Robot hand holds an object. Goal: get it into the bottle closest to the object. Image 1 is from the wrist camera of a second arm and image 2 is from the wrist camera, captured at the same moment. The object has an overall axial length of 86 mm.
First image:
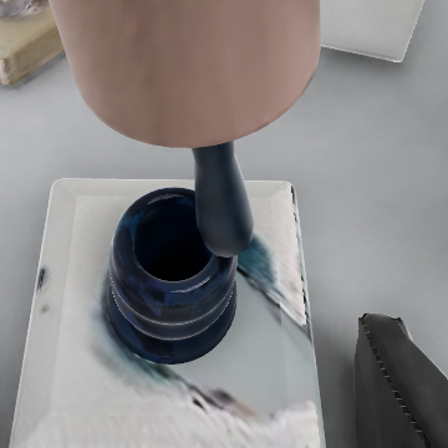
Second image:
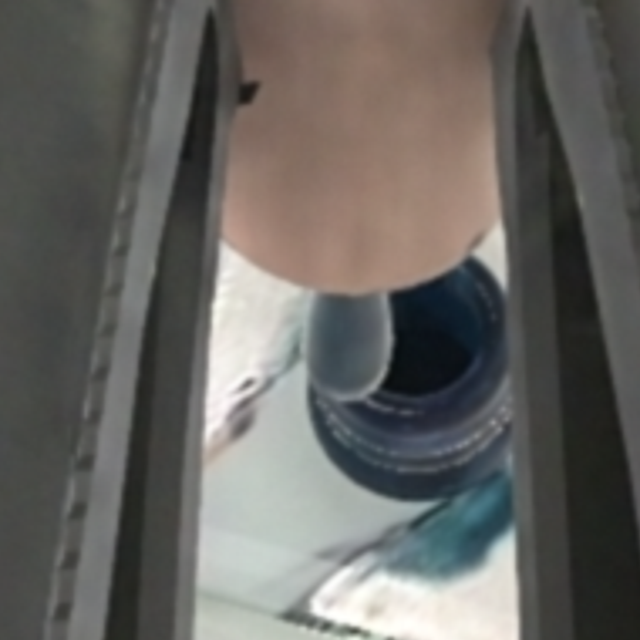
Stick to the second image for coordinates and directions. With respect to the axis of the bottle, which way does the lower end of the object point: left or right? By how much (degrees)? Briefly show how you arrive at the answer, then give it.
Lower end at (345, 371)
30 mm back along its center line: (356, 85)
If it were straight, that would be at (313, 171)
The difference has a component of 51.7 px right
At about 23.03 px/mm, that's 51.7 / 23.03 = 2.2 mm
Its top leans asin(2.2 / 30) = 4° that way, so its lower end points left
So: left, 4 degrees
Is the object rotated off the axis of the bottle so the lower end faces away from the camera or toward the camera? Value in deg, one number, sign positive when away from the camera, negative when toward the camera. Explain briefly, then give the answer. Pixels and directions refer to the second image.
If it were straight, the object would be seen about 16° from end-on
It's seen about 24° from end-on
Its top leans 24 - 16 = 8° away from the camera, so its lower end points toward the camera
So: -8
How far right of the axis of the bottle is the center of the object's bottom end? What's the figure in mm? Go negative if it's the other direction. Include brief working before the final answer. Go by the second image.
Lower end at (345, 371), bottle at (414, 327)
Gap along the axis ≈ 4.7 mm
Pushed straight in, it lands at (349, 395)
Its miss has a component of 72.3 px left
Scale that way ≈ 17.84 px/mm
Offset = 72.3 / 17.84 = 4.1 mm
So: -4.1
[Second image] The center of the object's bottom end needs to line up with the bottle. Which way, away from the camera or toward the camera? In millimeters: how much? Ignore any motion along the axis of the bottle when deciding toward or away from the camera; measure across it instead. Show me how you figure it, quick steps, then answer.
The second image: lower end at (345, 371), bottle at (414, 327)
The first image: lower end at (228, 238), bottle at (173, 237)
Let g be the gap along the axis, d the offset away from the second image's camera, and s the offset to the right in the second image
s ≈ -4.1 mm
In the second image it looks -2.0 mm out along the axis: 0.3 g + 0.95 d + 0.05 s = -2.0
In the first image it looks 0.0 mm out along the axis: 0.45 g - 0.36 d + 0.82 s = 0.0
Solving: g = 4.8 mm, d = -3.4 mm
So: away, 3.4 mm
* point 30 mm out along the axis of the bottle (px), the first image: (181, 15)
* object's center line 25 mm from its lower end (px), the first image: (195, 45)
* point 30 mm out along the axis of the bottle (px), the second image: (401, 128)
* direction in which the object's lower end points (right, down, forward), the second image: [-0.05, 0.61, 0.79]
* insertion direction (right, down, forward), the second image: [0.01, 0.49, 0.87]
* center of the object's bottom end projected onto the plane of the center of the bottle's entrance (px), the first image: (225, 263)
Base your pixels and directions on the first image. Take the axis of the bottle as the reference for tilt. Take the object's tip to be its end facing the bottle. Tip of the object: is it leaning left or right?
Right.
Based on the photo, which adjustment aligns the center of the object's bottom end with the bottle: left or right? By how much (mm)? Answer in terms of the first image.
left, 4.9 mm
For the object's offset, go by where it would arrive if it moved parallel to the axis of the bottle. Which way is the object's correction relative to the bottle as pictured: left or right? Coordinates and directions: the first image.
Left
